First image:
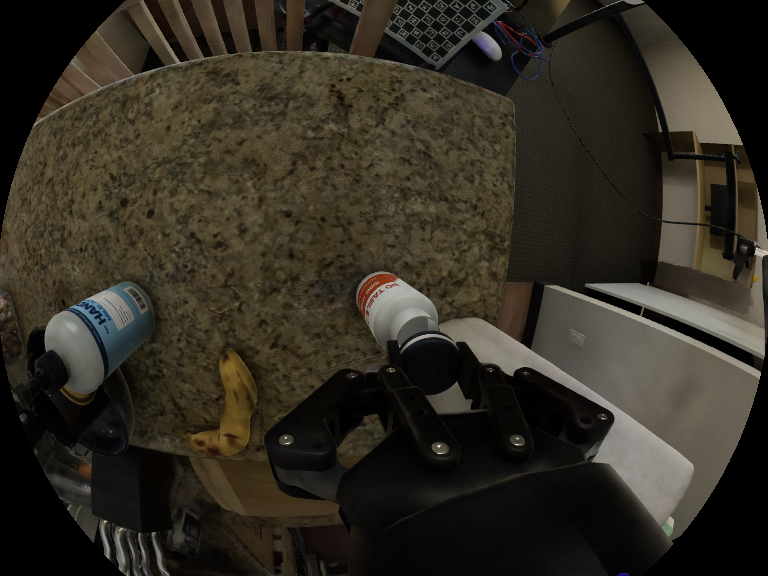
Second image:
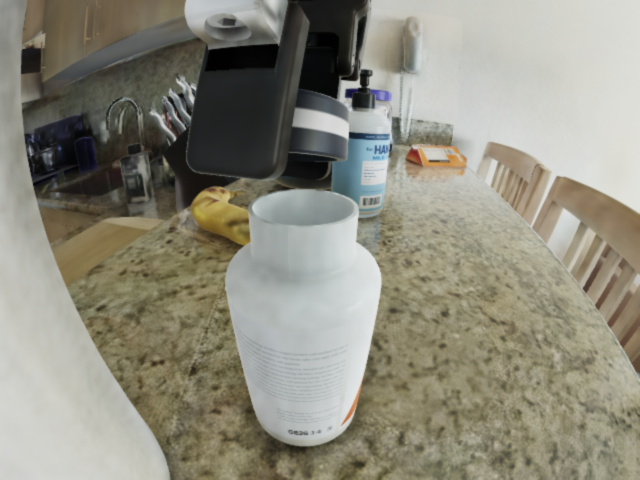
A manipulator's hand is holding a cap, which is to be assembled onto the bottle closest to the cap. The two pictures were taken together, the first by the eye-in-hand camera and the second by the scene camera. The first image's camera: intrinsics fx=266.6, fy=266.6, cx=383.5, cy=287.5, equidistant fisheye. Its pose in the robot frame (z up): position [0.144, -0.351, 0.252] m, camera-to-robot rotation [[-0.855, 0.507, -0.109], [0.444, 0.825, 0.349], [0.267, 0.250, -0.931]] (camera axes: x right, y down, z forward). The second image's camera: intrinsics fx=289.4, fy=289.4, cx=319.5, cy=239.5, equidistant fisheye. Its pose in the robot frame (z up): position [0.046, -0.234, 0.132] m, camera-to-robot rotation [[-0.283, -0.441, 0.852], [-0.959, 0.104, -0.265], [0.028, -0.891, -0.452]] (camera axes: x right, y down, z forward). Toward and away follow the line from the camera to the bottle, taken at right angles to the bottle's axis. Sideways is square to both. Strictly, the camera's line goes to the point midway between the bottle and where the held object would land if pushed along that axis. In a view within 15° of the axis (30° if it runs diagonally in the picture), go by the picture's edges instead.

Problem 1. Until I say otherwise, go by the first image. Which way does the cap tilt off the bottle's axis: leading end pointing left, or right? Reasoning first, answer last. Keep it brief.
Leading end at [427, 358]
10 mm back along its center line: [430, 366]
If it were straight, that would be at [434, 366]
The difference has a component of 3.4 px left
At about 1.66 px/mm, that's 3.4 / 1.66 = 2.0 mm
Its back end leans asin(2.0 / 10) = 12° that way, so its leading end points right
Final answer: right
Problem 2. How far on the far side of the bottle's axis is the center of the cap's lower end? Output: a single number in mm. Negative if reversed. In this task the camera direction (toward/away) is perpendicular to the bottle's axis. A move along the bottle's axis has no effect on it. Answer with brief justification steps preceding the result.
The first image: leading end at [427, 358], bottle at [419, 337]
The second image: leading end at [274, 156], bottle at [303, 204]
Let g be the gap along the axis, d the offset away from the first image's camera, and s the offset to the right in the first image
s ≈ -4.7 mm
In the first image it looks 13.3 mm out along the axis: 0.57 g + 0.82 d + 0.02 s = 13.3
In the second image it looks 13.4 mm out along the axis: 0.94 g - 0.14 d - 0.31 s = 13.4
Solving: g = 13.7 mm, d = 6.8 mm
Final answer: 6.8
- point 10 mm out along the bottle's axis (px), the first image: [425, 344]
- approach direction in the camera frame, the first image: [-0.27, -0.25, 0.93]
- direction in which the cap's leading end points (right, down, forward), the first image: [-0.01, -0.27, 0.96]
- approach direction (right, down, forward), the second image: [-0.03, 0.89, 0.45]
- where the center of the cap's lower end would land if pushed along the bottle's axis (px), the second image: [275, 203]
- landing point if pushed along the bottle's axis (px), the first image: [419, 348]
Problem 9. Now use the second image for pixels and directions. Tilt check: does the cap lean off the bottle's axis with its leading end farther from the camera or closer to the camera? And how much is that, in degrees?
14 deg closer
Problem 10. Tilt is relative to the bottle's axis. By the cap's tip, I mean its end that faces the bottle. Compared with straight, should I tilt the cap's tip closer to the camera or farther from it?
Farther from the camera.
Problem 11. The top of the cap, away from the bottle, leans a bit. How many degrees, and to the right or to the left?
4° to the right
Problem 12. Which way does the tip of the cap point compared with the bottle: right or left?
Left
